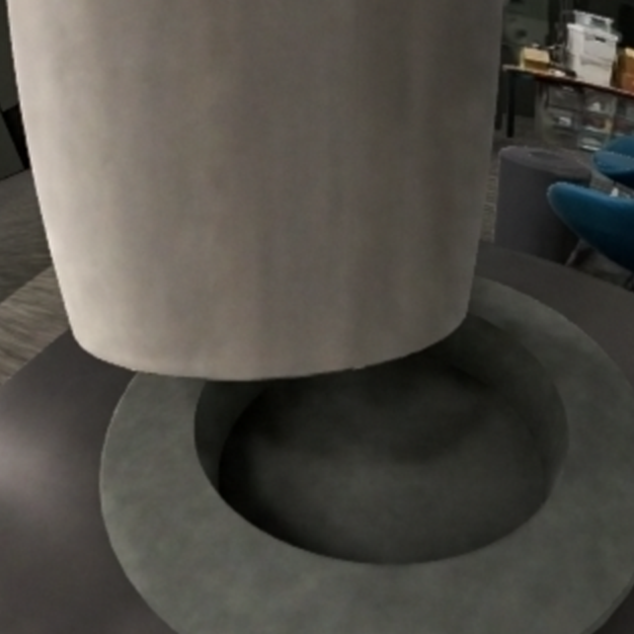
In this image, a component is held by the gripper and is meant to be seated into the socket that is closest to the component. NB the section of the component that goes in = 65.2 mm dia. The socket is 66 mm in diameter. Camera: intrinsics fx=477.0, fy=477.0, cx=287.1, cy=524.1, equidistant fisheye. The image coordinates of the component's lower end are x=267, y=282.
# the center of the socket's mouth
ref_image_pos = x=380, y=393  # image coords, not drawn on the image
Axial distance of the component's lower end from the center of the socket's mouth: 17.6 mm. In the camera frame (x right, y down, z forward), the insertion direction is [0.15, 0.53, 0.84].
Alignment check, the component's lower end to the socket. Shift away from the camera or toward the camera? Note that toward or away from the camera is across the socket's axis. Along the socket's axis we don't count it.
Toward
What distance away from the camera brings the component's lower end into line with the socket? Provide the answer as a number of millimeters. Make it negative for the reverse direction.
-11.5
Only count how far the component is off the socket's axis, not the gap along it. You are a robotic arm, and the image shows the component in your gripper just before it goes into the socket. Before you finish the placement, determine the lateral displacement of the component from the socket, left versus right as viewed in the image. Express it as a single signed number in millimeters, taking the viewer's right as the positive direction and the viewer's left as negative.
-16.8 mm
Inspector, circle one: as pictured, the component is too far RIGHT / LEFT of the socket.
Left
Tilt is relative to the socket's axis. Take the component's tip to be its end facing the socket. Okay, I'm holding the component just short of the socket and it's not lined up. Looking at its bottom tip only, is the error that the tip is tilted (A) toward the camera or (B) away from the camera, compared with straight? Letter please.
A
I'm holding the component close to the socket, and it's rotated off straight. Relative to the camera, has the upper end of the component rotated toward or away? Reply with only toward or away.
away
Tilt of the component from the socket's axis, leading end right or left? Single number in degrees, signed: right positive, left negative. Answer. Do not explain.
-7
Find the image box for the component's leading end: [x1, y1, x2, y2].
[73, 234, 465, 384]
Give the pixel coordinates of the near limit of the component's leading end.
x=259, y=385
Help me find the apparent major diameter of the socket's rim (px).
375
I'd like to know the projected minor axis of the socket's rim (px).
267
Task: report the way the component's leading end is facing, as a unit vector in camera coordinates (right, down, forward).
[0.03, 0.65, 0.76]
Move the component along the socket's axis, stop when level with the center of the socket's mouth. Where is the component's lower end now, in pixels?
x=283, y=362
